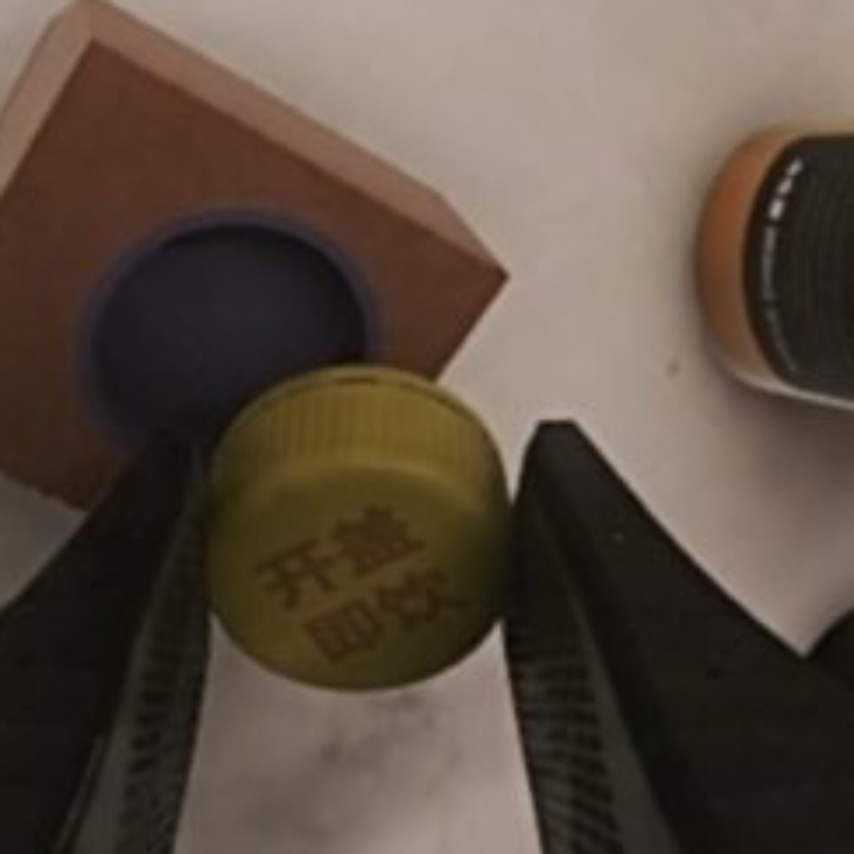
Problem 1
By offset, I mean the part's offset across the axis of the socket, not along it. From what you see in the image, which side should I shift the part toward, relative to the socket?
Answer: The left
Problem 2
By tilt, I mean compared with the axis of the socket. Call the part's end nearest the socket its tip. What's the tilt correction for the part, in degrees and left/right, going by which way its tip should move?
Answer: 12° left
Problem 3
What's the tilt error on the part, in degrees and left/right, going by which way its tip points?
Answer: 12° right
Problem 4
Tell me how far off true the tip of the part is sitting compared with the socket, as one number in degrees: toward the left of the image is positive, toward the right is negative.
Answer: -12°
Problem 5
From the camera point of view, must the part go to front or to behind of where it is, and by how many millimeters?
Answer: To front, 10 mm
